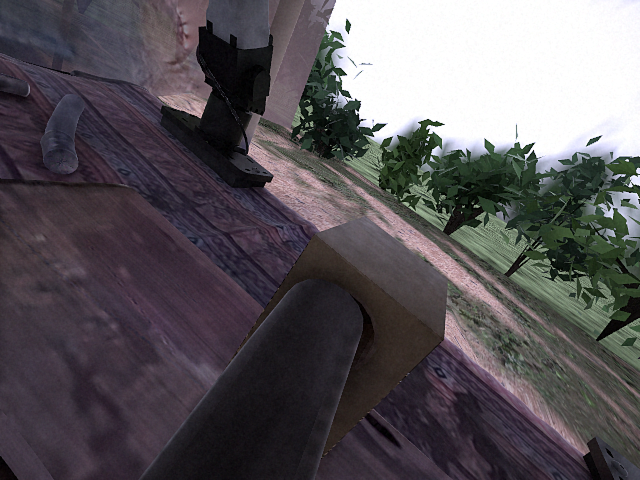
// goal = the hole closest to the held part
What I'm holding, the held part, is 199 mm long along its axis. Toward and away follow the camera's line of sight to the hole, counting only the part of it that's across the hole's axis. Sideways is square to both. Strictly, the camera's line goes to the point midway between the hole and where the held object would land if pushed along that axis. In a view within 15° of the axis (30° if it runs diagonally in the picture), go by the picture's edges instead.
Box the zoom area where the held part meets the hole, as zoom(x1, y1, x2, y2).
zoom(80, 140, 420, 480)
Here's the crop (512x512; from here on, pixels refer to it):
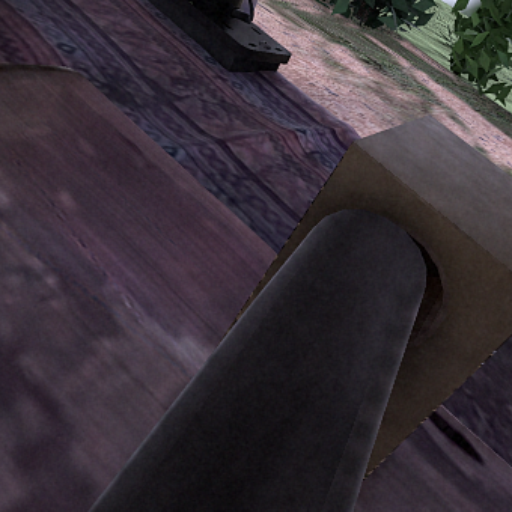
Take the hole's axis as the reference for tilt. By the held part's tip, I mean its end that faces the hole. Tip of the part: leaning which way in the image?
Left
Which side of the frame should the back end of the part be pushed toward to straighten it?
Left
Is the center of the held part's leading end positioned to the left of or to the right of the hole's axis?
Left
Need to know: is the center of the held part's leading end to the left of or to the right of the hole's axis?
Left
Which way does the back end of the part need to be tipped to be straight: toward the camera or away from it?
The back end needs to be tipped toward the camera.
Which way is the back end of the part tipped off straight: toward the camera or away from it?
The back end is tipped away from the camera.
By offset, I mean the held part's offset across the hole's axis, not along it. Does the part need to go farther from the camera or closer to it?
Farther from the camera, by 4 mm.
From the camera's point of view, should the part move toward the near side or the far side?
Toward the far side.
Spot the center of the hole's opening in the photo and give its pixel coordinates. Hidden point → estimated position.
(379, 283)
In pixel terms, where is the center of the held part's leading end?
(364, 264)
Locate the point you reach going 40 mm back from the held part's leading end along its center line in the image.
(249, 482)
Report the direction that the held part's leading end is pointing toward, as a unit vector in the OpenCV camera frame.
[0.31, -0.37, 0.88]
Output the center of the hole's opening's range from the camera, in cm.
9.4 cm
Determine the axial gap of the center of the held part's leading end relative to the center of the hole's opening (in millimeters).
5 mm
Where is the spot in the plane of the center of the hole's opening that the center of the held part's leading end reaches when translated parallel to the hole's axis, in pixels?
(374, 254)
